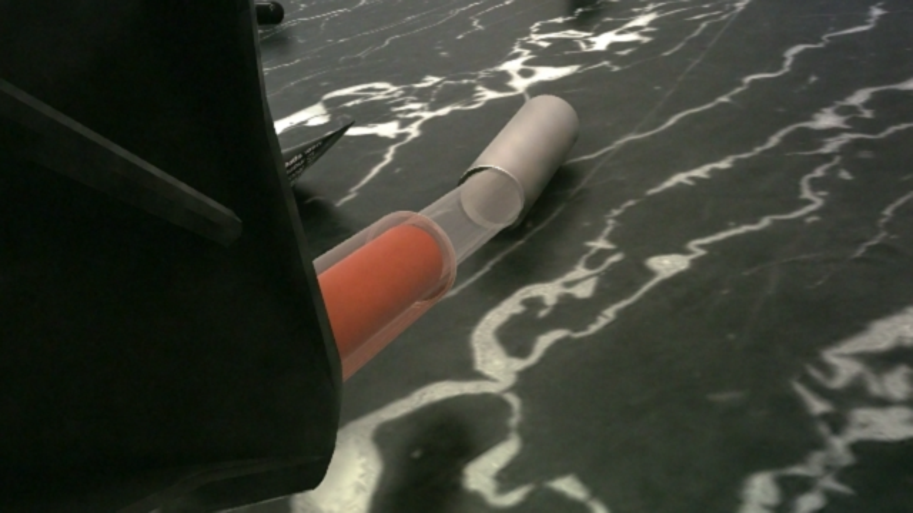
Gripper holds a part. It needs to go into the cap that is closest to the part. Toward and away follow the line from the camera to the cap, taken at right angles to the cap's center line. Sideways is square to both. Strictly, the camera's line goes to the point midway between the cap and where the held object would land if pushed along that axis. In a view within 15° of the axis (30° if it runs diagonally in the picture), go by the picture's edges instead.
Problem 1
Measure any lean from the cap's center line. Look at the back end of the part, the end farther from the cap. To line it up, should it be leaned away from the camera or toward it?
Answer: Away

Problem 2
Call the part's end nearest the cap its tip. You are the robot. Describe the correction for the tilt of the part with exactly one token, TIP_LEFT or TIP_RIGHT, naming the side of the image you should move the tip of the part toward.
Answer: TIP_LEFT

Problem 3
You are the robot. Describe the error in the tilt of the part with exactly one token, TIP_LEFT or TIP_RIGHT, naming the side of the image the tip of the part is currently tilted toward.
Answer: TIP_RIGHT

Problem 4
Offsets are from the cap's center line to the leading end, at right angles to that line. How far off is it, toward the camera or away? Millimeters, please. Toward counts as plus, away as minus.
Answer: +4 mm
